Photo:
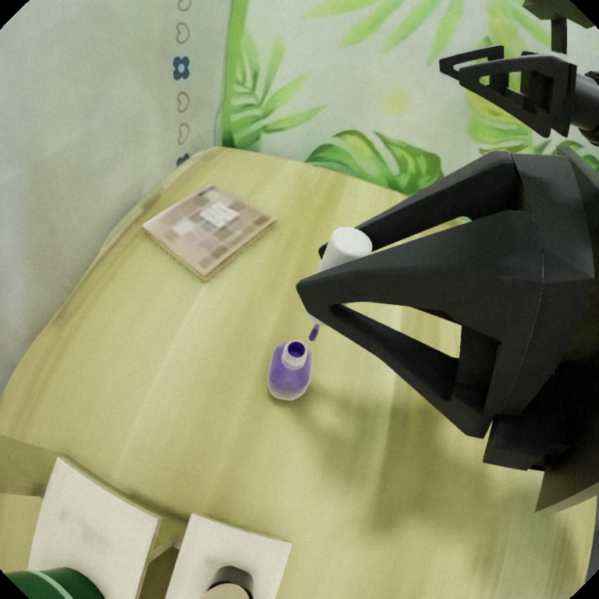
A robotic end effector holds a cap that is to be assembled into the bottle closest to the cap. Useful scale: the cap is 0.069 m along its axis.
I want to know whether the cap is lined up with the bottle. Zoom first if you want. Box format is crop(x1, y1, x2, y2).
crop(250, 290, 350, 390)
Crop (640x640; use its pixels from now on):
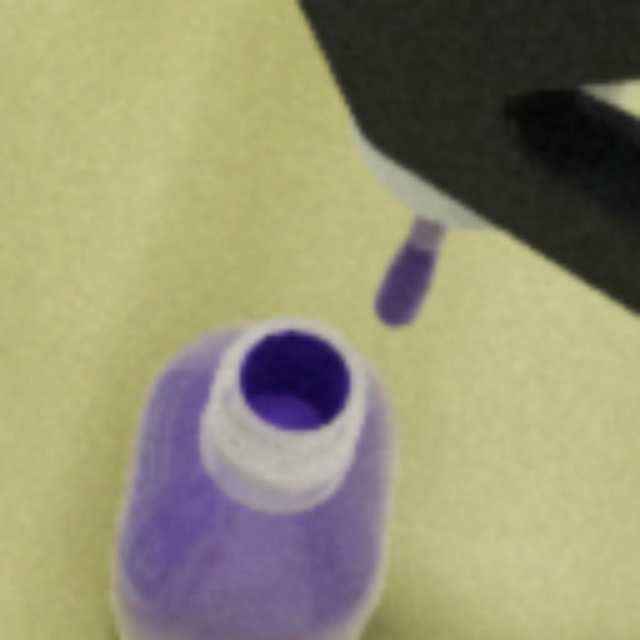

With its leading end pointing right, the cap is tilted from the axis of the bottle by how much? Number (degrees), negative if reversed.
-1

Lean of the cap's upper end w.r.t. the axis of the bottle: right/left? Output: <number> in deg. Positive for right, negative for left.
+1

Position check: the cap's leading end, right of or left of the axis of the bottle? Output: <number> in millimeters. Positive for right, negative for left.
+5.7

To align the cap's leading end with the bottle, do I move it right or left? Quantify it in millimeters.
5.7 mm left

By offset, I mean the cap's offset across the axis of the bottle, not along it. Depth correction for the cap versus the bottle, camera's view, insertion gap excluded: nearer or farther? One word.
nearer

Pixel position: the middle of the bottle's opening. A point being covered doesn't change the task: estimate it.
[295, 379]

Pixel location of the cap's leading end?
[394, 312]

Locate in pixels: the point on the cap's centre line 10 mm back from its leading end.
[419, 252]

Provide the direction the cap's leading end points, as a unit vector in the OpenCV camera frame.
[-0.16, 0.58, 0.80]

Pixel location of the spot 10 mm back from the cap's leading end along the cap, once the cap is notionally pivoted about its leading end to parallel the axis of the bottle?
[417, 252]

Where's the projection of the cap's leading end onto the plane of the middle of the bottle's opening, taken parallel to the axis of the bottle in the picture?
[381, 345]

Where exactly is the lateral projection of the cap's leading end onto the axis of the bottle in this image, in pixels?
[305, 347]
